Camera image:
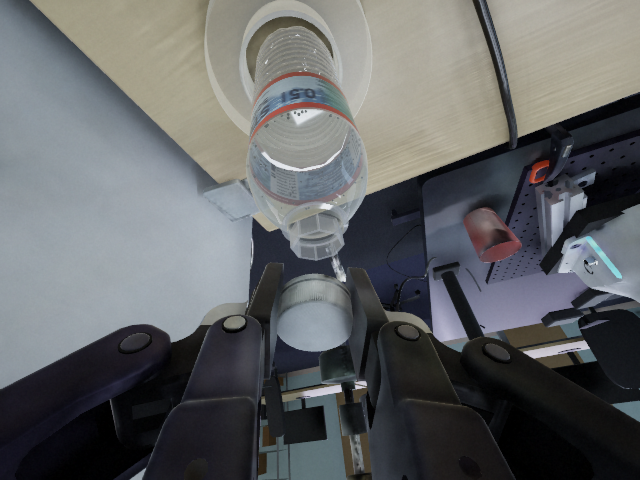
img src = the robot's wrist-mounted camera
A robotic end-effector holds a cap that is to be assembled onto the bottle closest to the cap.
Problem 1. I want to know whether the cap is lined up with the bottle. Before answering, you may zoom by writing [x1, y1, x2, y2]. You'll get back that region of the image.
[230, 180, 390, 340]
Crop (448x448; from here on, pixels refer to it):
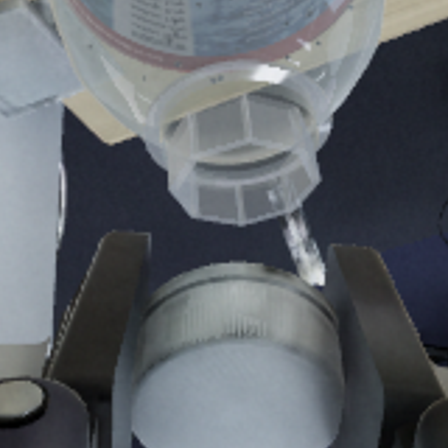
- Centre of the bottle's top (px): [245, 185]
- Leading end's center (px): [237, 342]
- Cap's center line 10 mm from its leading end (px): [237, 401]
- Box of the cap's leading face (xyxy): [132, 261, 341, 412]
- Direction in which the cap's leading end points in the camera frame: [-0.02, -0.53, 0.85]
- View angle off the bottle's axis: 55.2 deg
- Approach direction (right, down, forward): [-0.11, -0.80, 0.59]
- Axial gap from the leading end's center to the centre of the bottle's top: 24 mm
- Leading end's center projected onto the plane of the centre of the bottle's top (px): [222, 198]

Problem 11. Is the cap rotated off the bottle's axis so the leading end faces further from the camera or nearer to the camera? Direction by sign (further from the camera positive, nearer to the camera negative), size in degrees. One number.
21.7

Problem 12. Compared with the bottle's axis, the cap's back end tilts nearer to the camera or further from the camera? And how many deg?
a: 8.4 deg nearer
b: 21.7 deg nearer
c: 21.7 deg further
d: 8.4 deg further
b

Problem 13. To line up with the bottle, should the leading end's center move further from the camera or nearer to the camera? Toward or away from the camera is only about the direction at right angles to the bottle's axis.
Nearer
